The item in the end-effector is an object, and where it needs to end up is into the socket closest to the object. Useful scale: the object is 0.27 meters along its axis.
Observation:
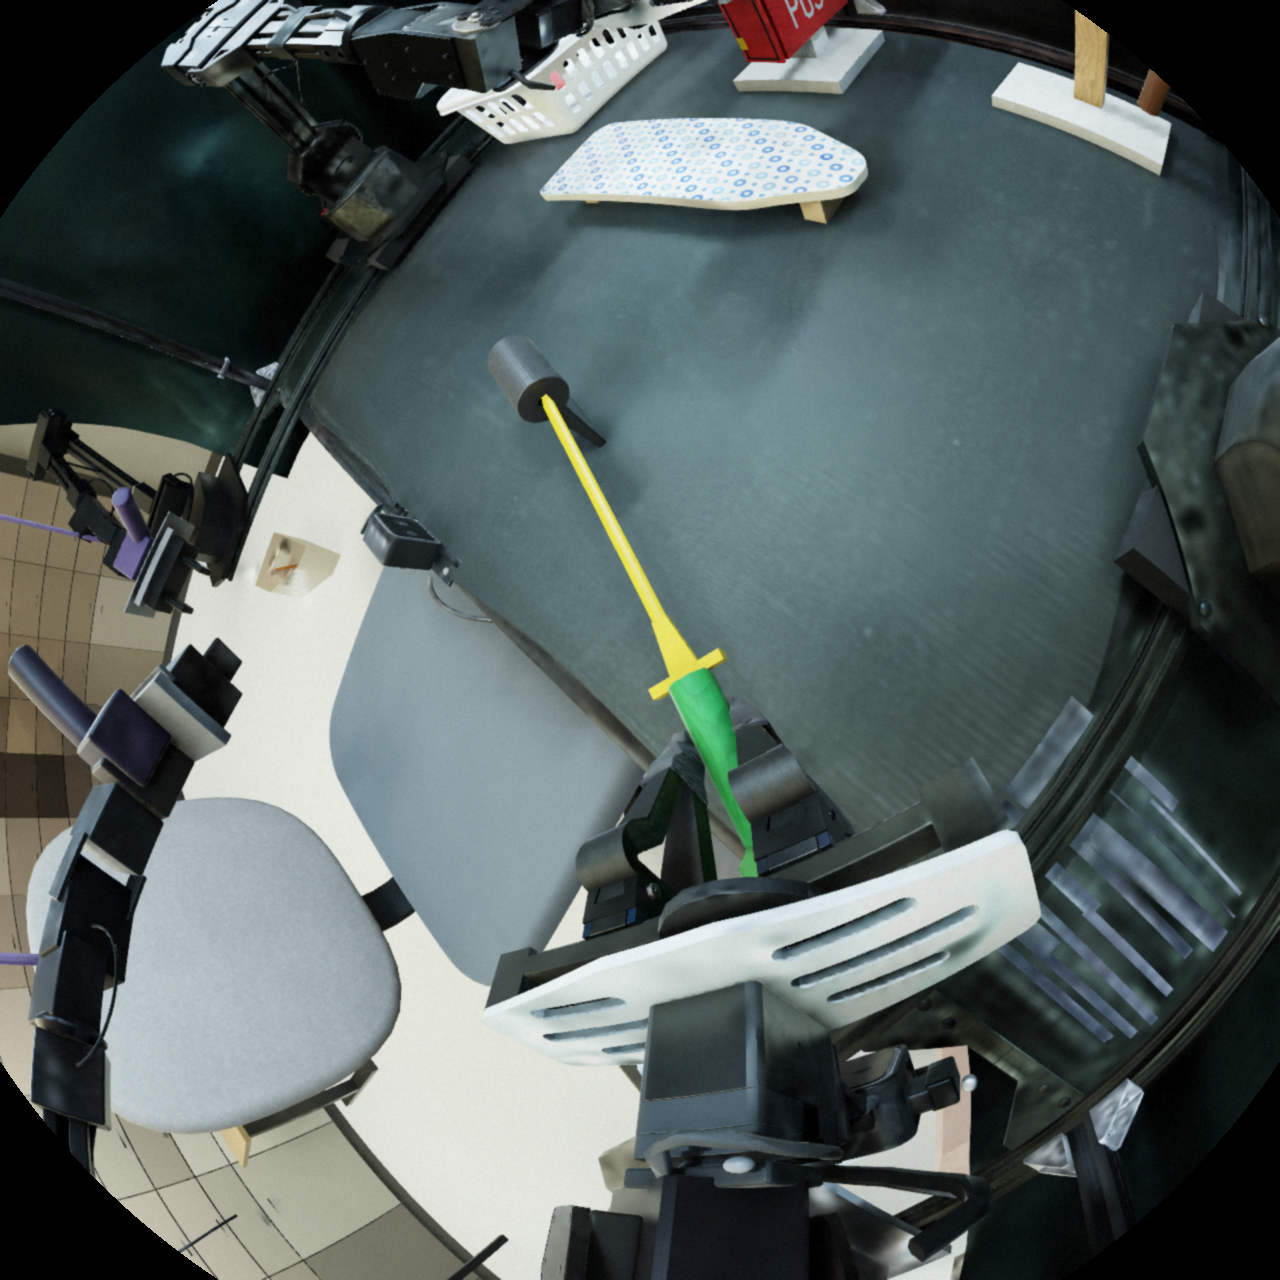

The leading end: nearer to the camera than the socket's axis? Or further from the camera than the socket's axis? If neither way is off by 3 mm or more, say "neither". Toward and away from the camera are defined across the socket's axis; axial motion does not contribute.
Nearer
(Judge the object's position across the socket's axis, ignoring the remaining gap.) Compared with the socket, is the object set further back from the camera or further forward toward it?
Further forward
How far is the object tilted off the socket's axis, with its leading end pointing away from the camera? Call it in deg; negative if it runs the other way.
-2
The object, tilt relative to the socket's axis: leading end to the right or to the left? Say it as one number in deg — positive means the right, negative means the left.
6
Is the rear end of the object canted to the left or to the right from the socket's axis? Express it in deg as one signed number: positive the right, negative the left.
-6
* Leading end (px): [543, 396]
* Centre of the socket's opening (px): [543, 400]
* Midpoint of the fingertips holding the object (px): [715, 721]
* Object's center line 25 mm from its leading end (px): [559, 425]
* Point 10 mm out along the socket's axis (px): [551, 410]
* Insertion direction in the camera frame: [-0.50, -0.80, 0.34]
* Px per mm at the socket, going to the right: 1.8
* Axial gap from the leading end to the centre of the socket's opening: 4.1 mm
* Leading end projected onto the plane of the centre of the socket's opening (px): [541, 392]
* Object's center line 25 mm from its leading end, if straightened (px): [563, 421]
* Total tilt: 6 degrees
